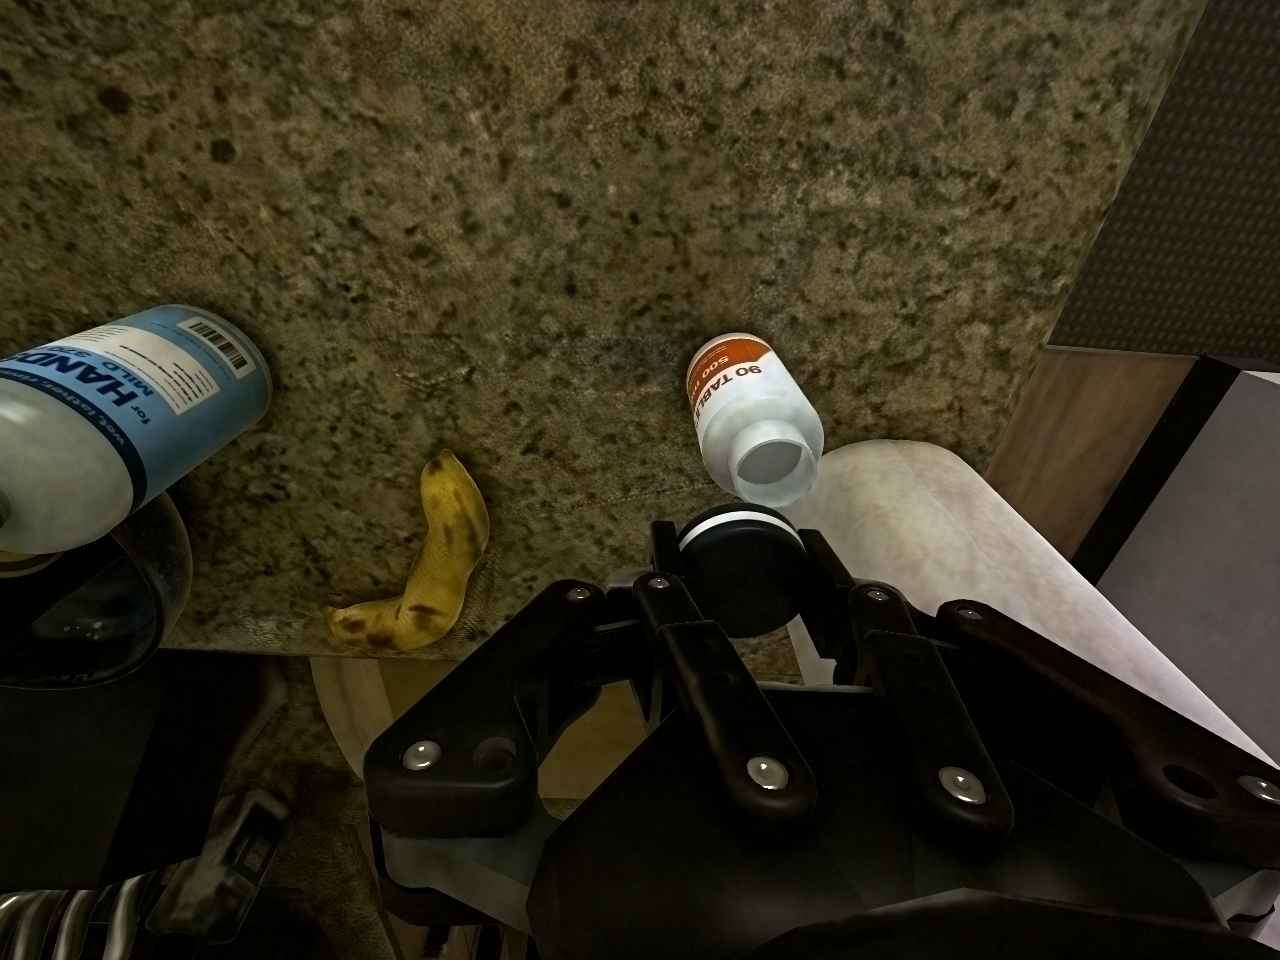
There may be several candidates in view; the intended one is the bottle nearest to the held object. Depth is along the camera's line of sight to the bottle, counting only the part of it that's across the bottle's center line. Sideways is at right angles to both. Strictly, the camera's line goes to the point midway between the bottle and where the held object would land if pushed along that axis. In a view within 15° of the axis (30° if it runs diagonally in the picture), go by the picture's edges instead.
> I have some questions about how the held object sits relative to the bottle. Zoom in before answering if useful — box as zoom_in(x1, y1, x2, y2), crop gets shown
zoom_in(510, 410, 800, 700)
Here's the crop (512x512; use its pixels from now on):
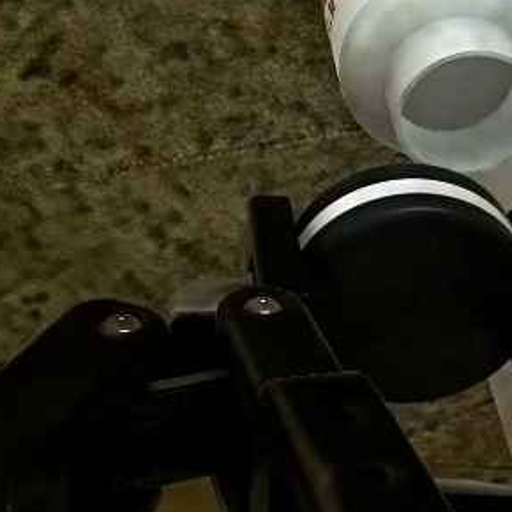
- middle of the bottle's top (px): x=468, y=115
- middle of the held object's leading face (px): x=399, y=261
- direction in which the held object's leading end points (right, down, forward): [0.01, -0.46, 0.89]
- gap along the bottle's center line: 47.9 mm
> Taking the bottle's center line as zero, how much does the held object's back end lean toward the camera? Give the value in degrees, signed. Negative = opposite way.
4.2
